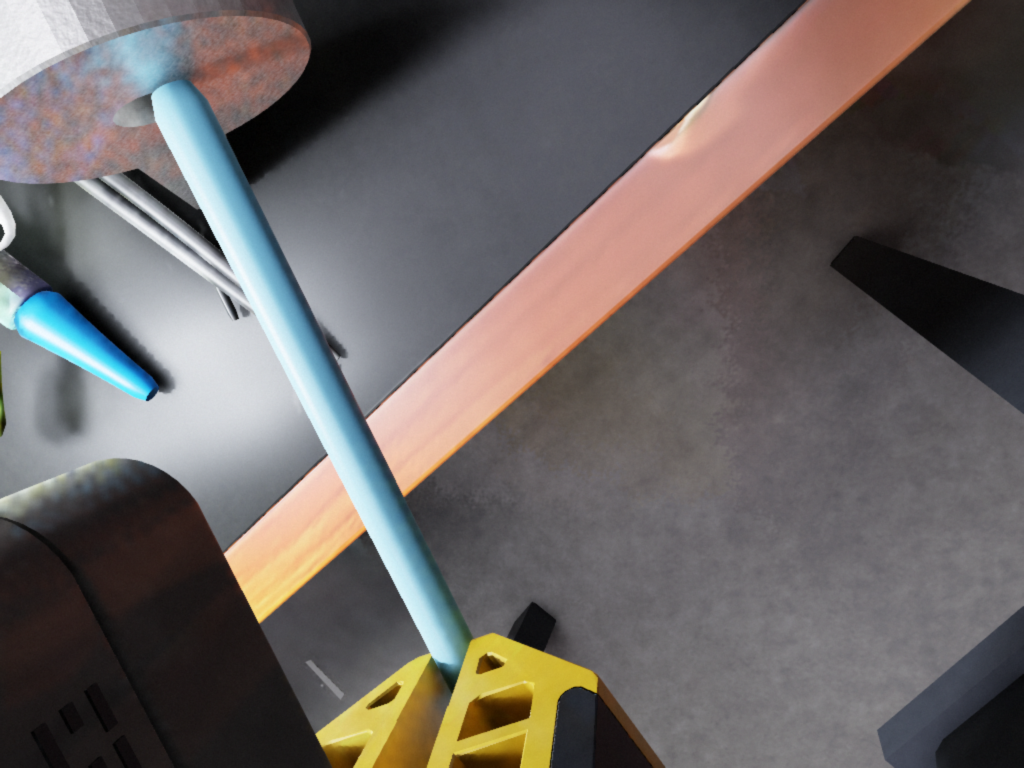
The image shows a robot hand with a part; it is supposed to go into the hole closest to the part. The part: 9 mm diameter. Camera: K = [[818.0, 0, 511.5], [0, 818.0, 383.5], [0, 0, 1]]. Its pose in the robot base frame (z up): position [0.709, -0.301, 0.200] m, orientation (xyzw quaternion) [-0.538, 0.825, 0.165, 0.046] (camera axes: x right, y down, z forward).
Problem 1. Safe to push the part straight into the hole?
No. Move the part 4.1 mm left and 7.2 mm farther from the camera. Then guide it straight in.
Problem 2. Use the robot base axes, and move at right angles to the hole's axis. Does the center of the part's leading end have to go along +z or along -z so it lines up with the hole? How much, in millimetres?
3.9 mm -z
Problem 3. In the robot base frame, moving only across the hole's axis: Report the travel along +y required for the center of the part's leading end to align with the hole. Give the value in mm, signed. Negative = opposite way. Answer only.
7.3
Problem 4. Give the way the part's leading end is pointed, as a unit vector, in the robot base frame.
[1.00, 0.01, 0.01]
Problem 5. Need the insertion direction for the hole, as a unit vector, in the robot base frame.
[1.00, 0.00, 0.00]
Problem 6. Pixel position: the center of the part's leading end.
(171, 90)
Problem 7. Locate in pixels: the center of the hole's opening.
(152, 108)
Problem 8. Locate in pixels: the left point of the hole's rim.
(113, 122)
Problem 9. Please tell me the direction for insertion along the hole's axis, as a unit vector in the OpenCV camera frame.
[-0.42, -0.90, -0.10]
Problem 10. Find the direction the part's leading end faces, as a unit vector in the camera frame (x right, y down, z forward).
[-0.43, -0.90, -0.10]
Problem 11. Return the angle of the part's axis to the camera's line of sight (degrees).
69.7
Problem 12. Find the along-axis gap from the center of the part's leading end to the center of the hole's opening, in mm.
0.9
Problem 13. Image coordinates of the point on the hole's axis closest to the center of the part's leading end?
(155, 113)
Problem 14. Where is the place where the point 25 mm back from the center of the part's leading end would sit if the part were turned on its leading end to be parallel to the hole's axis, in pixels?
(240, 230)
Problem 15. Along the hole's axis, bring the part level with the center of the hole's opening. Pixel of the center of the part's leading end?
(169, 85)
